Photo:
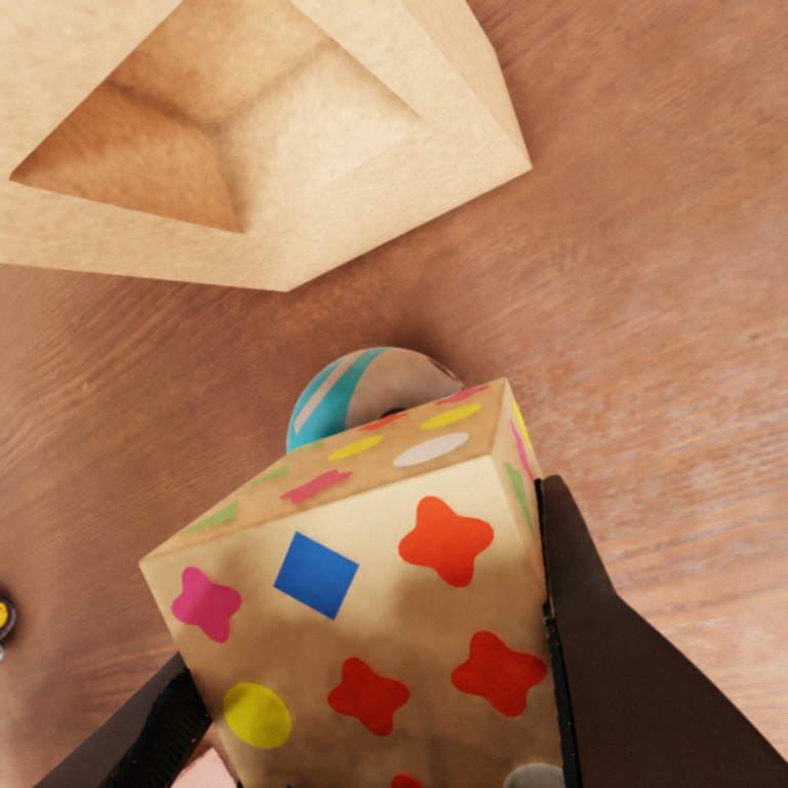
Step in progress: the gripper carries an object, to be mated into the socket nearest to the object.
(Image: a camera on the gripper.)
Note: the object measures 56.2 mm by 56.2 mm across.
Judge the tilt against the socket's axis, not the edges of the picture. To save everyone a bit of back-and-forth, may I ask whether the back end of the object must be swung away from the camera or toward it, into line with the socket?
Toward
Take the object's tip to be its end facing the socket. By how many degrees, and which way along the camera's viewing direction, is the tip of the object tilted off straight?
7° toward the camera
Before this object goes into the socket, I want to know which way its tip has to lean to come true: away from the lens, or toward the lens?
Away from the lens
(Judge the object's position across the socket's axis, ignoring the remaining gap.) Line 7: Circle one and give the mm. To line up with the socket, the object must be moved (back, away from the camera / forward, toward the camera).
Back, away from the camera, 2.7 mm
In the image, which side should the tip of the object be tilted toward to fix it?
Right
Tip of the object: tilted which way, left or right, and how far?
5° to the left
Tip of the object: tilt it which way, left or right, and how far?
5° to the right
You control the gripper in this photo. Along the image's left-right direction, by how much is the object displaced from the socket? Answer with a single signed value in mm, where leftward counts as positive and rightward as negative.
-4.2 mm
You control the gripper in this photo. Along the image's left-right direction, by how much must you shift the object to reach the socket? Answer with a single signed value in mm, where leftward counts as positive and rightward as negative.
+4.2 mm
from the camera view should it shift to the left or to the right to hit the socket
to the left
